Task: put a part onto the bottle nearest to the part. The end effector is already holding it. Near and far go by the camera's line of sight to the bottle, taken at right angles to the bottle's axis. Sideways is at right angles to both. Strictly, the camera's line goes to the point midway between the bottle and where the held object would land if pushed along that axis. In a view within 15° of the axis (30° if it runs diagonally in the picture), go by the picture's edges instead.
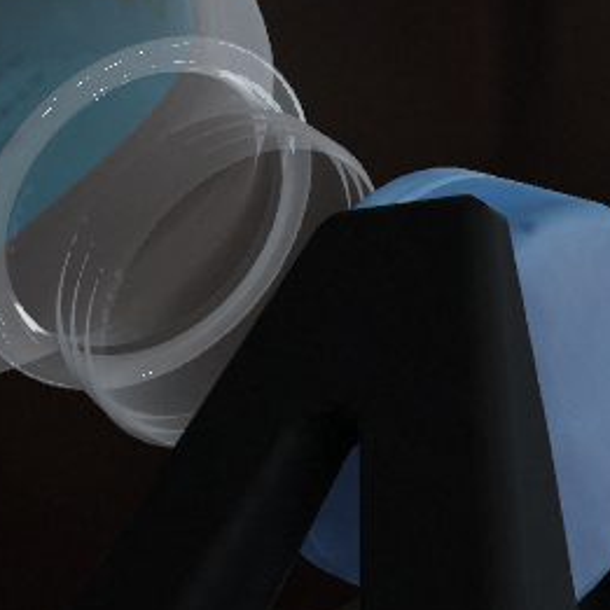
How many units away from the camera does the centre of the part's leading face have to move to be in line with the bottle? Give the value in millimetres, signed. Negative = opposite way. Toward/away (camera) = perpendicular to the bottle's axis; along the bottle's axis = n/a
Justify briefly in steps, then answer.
Leading end at [410, 366], bottle at [250, 294]
Gap along the axis ≈ 13.8 mm
Pushed straight on, it lands at [313, 289]
Its miss has a component of 46.1 px away from the camera
Scale that way ≈ 8.9 px/mm
Offset = 46.1 / 8.9 = 5.2 mm
=> -5.2

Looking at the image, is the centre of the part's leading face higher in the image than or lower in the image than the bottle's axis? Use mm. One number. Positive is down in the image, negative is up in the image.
-3.3

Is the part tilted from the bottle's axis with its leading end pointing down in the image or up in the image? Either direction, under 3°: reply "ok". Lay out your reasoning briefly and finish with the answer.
Leading end at [410, 366]
10 mm back along its center line: [505, 399]
If it were straight, that would be at [491, 428]
The difference has a component of 32.1 px up in the image
At about 14.41 px/mm, that's 32.1 / 14.41 = 2.2 mm
Its tail end leans asin(2.2 / 10) = 13° that way, so its leading end points down in the image
=> Down

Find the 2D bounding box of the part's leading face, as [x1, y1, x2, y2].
[253, 165, 542, 575]

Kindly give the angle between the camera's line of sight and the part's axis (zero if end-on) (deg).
48°
